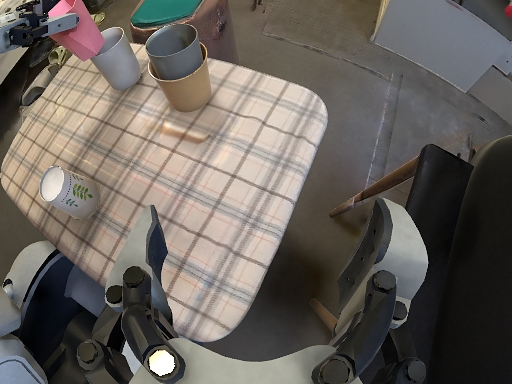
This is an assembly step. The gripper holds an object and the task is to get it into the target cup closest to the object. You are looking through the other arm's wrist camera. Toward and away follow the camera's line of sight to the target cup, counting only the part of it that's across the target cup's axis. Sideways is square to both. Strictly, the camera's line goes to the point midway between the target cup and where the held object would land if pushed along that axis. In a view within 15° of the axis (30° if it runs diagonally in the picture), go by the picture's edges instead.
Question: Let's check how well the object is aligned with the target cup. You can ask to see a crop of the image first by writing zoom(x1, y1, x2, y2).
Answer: zoom(10, 0, 150, 140)
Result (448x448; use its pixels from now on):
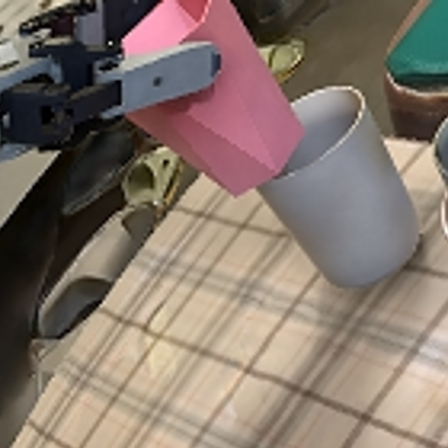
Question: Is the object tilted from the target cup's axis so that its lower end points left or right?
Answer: Right
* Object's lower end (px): (261, 154)
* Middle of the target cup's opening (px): (301, 132)
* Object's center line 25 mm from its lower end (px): (235, 125)
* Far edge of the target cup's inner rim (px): (285, 108)
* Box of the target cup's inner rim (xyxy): [244, 88, 362, 181]
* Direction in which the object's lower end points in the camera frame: [0.08, 0.19, 0.98]
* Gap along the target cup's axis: 4.8 mm
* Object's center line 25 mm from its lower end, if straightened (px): (240, 121)
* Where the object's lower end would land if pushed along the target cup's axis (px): (265, 160)
